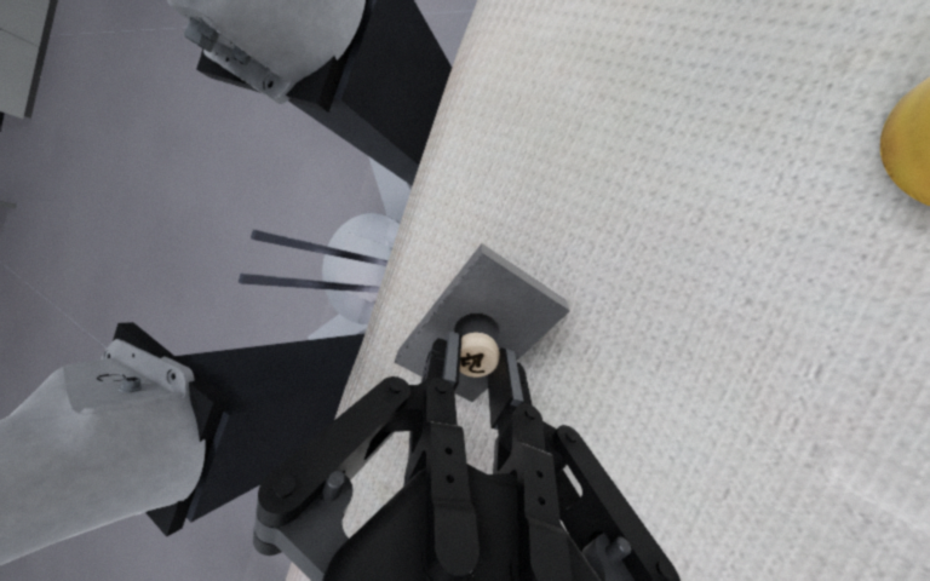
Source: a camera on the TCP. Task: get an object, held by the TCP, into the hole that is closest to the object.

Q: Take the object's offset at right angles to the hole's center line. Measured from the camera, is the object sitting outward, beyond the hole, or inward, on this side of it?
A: Outward
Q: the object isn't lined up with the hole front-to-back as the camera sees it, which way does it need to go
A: forward, toward the camera
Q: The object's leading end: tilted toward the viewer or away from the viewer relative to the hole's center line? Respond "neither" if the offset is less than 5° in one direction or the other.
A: neither
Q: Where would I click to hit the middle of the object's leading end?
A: (475, 348)
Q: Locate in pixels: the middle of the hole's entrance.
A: (476, 331)
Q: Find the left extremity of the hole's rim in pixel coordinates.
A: (454, 331)
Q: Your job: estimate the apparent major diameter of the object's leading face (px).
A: 43
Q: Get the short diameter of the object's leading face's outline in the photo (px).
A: 33
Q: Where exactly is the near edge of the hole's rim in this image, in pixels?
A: (477, 313)
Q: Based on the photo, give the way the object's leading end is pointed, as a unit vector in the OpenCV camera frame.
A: [0.02, -0.50, 0.86]
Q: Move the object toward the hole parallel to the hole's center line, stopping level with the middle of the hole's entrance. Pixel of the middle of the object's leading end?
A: (476, 335)
